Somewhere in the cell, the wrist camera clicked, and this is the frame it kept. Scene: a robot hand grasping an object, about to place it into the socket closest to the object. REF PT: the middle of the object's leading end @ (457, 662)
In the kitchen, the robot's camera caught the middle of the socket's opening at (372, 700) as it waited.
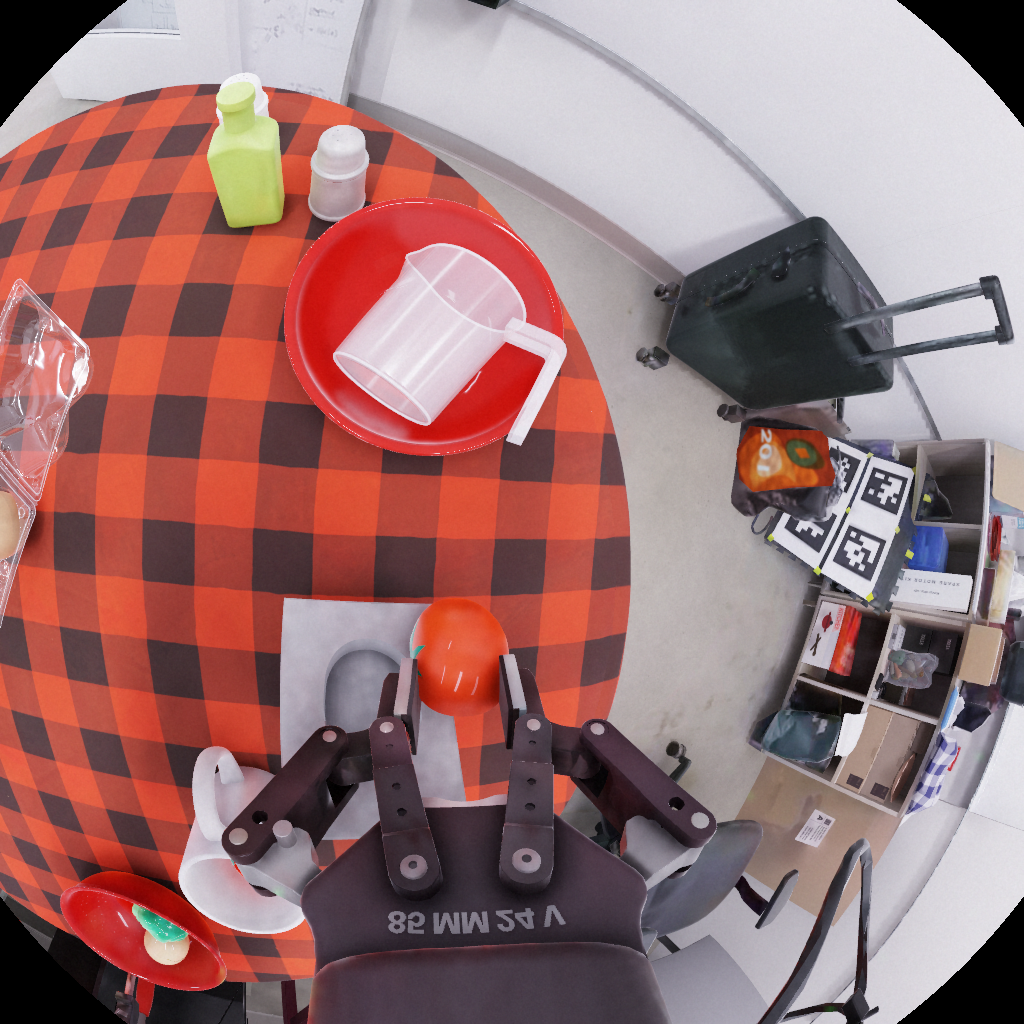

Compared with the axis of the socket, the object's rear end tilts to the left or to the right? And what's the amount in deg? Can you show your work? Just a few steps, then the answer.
Leading end at (457, 662)
20 mm back along its center line: (465, 632)
If it were straight, that would be at (469, 648)
The difference has a component of 4.3 px to the left
At about 2.31 px/mm, that's 4.3 / 2.31 = 1.9 mm
Its rear end leans asin(1.9 / 20) = 5° that way, so its leading end points to the right
Answer: Left, 5°
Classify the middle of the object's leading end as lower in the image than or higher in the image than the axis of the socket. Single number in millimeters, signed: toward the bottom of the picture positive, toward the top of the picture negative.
-19.3
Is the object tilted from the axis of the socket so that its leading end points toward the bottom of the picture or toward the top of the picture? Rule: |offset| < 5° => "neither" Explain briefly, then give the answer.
Leading end at (457, 662)
20 mm back along its center line: (465, 632)
If it were straight, that would be at (469, 648)
The difference has a component of 15.8 px toward the top of the picture
At about 2.18 px/mm, that's 15.8 / 2.18 = 7.2 mm
Its rear end leans asin(7.2 / 20) = 21° that way, so its leading end points toward the bottom of the picture
Answer: Down
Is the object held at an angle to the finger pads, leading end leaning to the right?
No
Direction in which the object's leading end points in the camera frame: [-0.24, 0.84, 0.49]
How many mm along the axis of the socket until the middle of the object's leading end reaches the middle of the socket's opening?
Can't tell exactly when looking along the axis: probably 5 to 27 mm. A side view would settle it.
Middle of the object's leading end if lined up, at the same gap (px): (375, 691)
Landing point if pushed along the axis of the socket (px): (448, 673)
